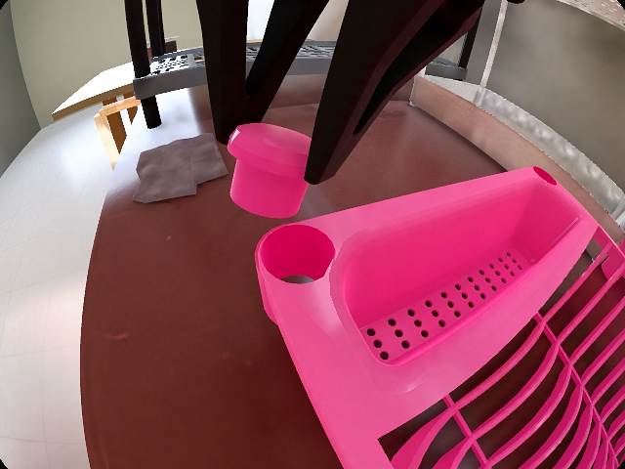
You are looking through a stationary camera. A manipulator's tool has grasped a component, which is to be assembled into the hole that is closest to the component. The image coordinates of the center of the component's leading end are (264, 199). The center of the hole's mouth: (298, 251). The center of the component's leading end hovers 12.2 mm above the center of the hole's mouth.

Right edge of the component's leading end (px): (298, 207)
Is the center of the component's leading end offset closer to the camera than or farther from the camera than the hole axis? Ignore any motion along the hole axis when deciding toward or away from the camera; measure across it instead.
Farther
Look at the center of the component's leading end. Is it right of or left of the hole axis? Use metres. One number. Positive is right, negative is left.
-0.010
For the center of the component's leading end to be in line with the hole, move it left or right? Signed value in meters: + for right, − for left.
+0.010
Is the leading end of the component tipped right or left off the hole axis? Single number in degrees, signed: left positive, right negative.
+17
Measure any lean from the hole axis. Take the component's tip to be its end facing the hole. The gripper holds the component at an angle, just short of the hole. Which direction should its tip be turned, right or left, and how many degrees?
Right, 17 degrees
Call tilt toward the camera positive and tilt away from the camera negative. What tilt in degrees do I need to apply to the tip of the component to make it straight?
-15°
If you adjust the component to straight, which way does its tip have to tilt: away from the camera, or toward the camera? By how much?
Away from the camera, 15 degrees
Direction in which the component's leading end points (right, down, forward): [-0.32, 0.82, 0.47]
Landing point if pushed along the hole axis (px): (267, 226)
